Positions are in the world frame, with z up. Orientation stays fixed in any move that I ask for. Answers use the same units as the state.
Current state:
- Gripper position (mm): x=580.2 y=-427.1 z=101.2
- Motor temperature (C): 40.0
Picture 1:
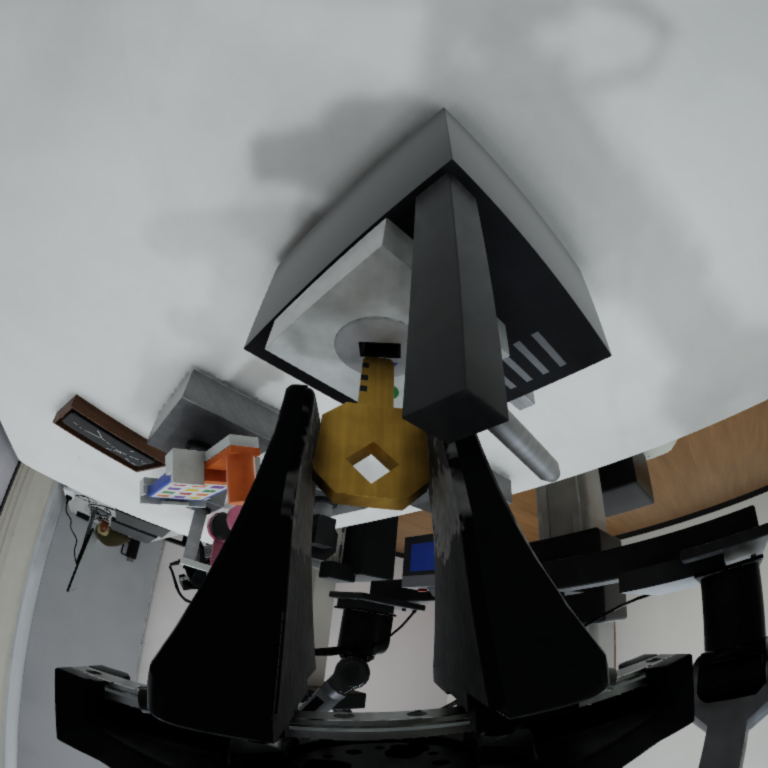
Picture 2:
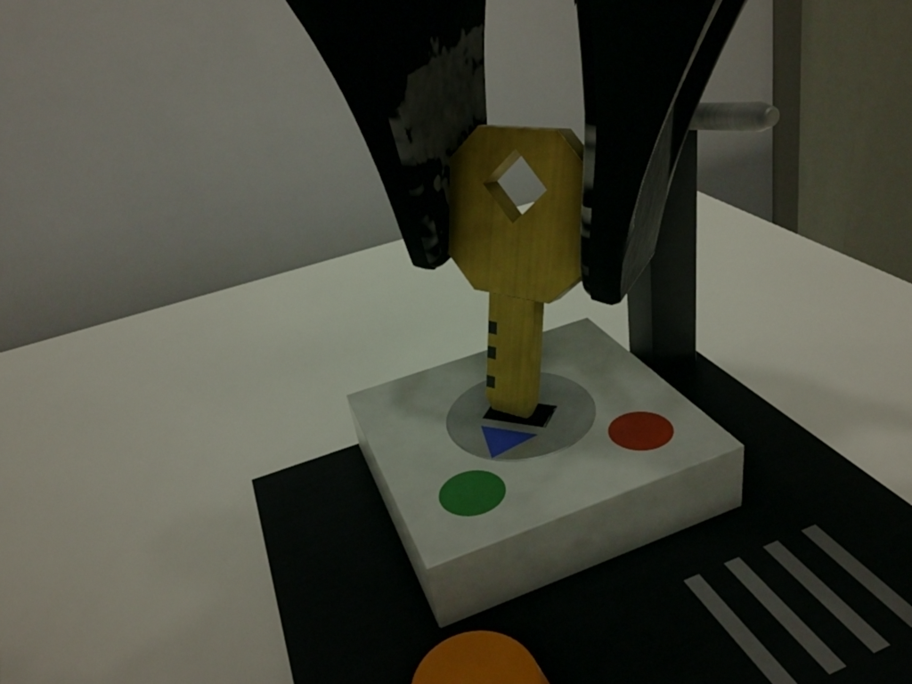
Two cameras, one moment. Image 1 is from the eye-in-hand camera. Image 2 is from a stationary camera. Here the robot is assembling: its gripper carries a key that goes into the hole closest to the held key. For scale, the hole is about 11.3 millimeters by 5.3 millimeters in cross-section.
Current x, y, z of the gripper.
x=580.2 y=-427.1 z=101.2
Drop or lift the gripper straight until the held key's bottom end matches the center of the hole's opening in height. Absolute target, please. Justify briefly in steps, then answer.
Now at x=580.2 y=-427.1 z=101.2
Move by x=0.0 y=0.0 z=-1.8
x: 580.2 + 0.0 = 580.2
y: -427.1 + 0.0 = -427.1
z: 101.2 - 1.8 = 99.4
=> x=580.2 y=-427.1 z=99.4
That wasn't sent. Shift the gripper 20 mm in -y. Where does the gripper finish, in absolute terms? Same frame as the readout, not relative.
x=580.2 y=-447.1 z=101.2
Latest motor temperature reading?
40.0 C
